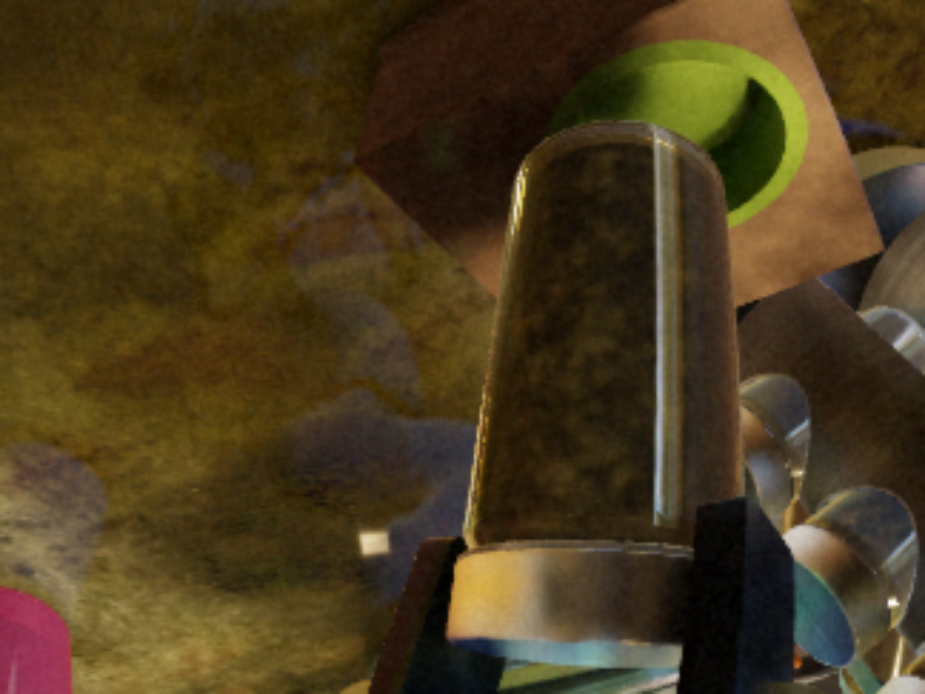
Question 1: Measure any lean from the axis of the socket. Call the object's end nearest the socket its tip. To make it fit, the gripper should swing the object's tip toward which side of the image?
Left

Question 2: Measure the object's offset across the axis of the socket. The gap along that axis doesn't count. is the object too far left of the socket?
yes

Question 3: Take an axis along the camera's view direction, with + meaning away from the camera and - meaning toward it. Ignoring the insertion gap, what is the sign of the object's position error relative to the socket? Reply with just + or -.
-

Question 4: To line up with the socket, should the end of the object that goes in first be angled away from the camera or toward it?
away

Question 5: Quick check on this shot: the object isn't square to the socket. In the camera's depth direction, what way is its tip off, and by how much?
Toward the camera, 4°

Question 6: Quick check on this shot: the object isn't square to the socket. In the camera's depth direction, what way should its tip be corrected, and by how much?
Away from the camera, 4°
